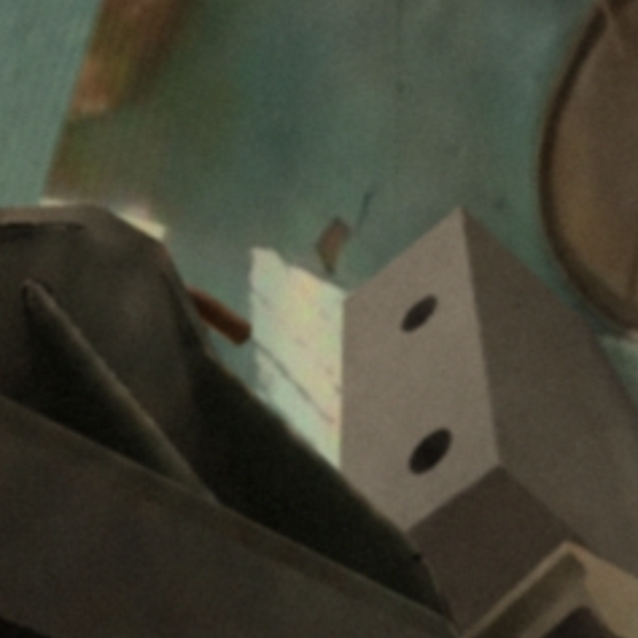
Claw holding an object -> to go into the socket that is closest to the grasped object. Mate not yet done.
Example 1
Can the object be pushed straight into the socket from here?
No. Swing the object's tail end 10 deg up in the image and 14 deg away from the camera, pivoting on its leading end. Move the object 4.8 mm up in the image and 5.6 mm towards the camera. Then guide it straight in.
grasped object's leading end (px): (243, 334)
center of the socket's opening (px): (430, 451)
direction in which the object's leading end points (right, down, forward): [0.75, 0.51, 0.42]
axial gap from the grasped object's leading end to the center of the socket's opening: 28.3 mm
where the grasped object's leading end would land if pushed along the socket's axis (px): (392, 465)
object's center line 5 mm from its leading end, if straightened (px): (216, 310)
